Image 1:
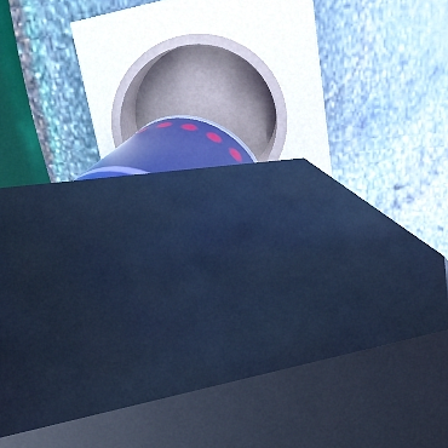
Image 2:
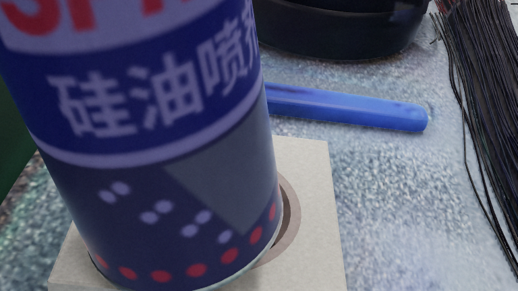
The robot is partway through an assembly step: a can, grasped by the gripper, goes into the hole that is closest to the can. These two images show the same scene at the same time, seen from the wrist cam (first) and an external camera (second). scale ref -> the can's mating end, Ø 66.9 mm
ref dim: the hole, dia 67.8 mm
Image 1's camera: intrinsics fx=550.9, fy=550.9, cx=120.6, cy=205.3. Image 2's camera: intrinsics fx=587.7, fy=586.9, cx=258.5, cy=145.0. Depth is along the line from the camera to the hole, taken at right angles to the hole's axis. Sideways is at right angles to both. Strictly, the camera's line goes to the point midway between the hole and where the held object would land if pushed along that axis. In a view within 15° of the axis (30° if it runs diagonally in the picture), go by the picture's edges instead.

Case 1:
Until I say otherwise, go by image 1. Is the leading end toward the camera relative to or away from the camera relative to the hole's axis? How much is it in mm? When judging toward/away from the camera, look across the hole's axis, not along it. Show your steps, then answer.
Image 1: leading end at [189, 190], hole at [195, 125]
Image 2: leading end at [185, 217], hole at [204, 201]
Let g be the gap along the axis, d the offset away from image 1's camera, and s the offset to the right in image 1
s ≈ 11.5 mm
In image 1 it looks 23.8 mm out along the axis: 0.22 g + 0.97 d - 0.1 s = 23.8
In image 2 it looks -5.9 mm out along the axis: 0.76 g - 0.5 d - 0.42 s = -5.9
Solving: g = 13.5 mm, d = 22.7 mm
=> away, 22.7 mm

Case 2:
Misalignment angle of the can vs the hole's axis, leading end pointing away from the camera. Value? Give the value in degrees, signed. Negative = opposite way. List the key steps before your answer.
If it were straight, the can would be seen about 19° from end-on
It's seen about 33° from end-on
Its rear end leans 33 - 19 = 14° away from the camera, so its leading end points toward the camera
=> -14

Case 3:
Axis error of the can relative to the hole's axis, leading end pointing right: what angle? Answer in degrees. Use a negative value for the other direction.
8
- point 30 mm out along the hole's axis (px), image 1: [185, 139]
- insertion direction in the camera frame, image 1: [0.25, -0.32, 0.91]
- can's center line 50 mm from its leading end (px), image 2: [149, 99]
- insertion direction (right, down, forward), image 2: [-0.13, 0.81, 0.57]
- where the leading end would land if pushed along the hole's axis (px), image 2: [183, 245]
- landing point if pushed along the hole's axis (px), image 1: [194, 181]

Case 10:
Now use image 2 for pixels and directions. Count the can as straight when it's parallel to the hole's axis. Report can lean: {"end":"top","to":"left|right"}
{"end":"top","to":"left"}

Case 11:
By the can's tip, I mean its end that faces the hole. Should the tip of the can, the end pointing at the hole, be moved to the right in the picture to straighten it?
No
